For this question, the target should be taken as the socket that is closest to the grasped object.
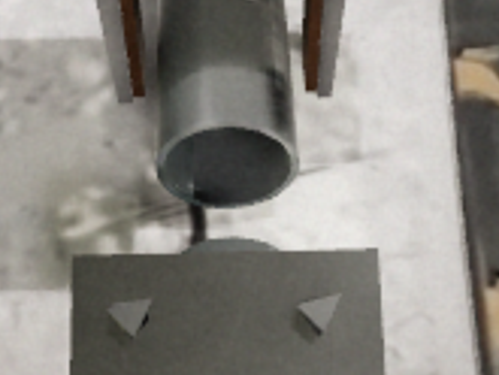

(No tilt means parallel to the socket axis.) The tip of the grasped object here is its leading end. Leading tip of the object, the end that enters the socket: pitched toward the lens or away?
Away
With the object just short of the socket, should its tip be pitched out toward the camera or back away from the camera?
Out toward the camera
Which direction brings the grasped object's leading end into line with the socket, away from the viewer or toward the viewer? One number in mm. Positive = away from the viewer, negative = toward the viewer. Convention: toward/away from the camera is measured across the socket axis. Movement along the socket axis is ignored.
-1.7
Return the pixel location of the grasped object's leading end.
(232, 274)
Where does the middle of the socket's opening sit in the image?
(227, 166)
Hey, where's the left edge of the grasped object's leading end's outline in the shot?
(169, 276)
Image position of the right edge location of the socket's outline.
(292, 164)
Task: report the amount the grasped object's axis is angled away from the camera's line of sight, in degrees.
55
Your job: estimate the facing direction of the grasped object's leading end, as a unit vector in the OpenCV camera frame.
[-0.03, -0.78, 0.63]
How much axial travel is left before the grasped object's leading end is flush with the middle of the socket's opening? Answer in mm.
27.7 mm
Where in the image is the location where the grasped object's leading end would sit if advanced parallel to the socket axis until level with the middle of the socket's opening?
(228, 170)
